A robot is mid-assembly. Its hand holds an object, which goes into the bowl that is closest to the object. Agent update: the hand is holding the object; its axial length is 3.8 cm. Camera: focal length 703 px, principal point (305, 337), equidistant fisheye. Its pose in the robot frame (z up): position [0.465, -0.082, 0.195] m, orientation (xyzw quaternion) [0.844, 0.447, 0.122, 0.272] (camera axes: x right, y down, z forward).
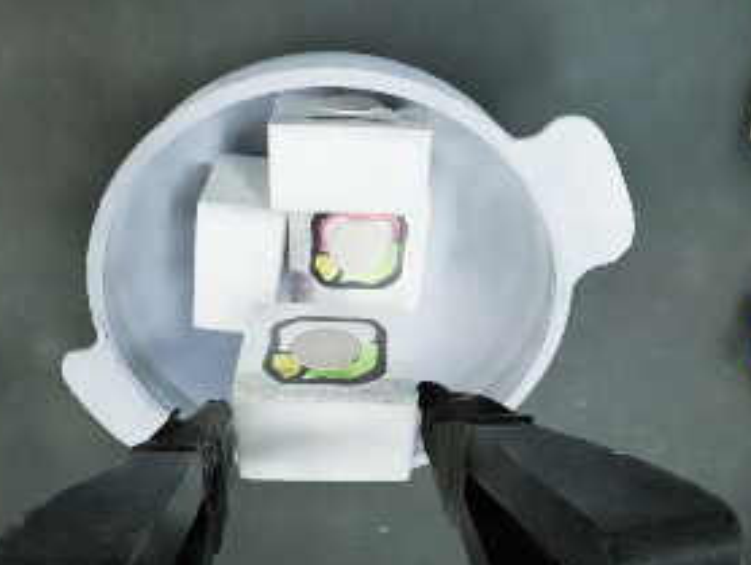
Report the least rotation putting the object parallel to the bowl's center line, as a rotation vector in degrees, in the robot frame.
[0, 1, 0]
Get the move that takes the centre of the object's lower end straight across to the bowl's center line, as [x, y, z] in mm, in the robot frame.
[-6.3, 4.8, 0.0]
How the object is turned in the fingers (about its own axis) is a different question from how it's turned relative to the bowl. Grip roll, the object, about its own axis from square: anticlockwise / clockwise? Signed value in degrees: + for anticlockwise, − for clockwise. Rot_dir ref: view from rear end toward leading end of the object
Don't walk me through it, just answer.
0
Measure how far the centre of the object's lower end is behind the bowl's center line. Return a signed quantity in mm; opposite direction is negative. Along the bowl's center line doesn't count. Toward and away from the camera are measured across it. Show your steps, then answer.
Leading end at (327, 340), bowl at (329, 309)
Gap along the axis ≈ 1.6 mm
Pushed straight in, it lands at (327, 336)
Its miss has a component of 27.0 px away from the viewer
Scale that way ≈ 3.41 px/mm
Offset = 27.0 / 3.41 = 7.9 mm
=> +7.9
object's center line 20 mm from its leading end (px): (326, 390)
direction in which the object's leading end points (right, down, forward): [0.04, -0.56, 0.83]
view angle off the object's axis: 34°
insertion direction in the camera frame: [0.04, -0.57, 0.82]
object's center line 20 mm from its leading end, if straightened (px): (326, 391)
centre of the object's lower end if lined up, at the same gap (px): (329, 313)
